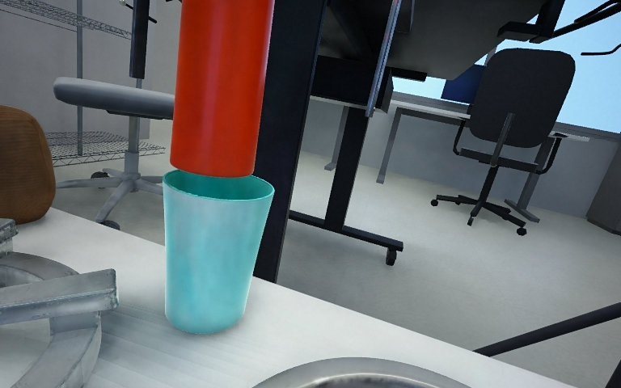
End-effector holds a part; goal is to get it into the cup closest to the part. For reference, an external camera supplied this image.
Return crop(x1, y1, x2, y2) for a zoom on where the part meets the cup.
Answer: crop(70, 0, 390, 320)
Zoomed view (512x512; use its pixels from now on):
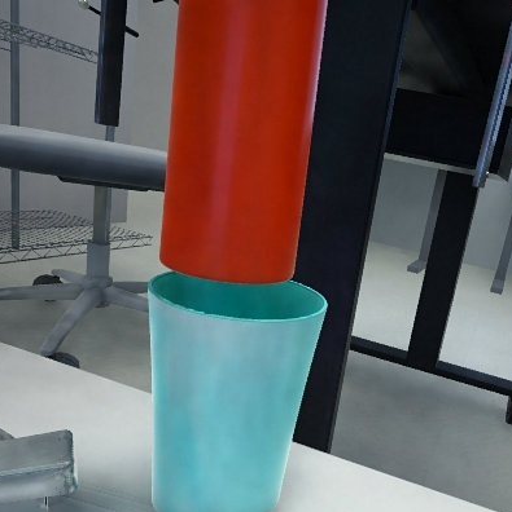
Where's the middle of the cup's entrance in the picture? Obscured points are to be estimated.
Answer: (242, 291)
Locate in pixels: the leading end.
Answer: (228, 269)
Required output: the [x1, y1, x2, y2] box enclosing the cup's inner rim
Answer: [152, 269, 324, 319]
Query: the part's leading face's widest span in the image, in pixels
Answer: 135
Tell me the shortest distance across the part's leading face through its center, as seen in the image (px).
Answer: 27
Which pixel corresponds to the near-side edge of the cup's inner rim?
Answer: (240, 318)
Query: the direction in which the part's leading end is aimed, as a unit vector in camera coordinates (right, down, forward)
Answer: [-0.18, 0.95, 0.24]
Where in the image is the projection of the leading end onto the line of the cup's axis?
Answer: (244, 271)
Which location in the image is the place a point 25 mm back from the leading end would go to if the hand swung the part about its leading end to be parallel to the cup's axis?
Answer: (238, 177)
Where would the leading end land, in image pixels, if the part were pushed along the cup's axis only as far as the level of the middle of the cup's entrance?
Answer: (226, 289)
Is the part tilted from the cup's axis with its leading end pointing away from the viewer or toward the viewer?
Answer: toward
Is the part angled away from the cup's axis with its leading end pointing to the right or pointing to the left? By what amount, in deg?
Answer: 0°
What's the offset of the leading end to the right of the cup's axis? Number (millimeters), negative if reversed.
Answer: -4.3
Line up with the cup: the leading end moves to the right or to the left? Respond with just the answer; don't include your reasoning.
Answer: right
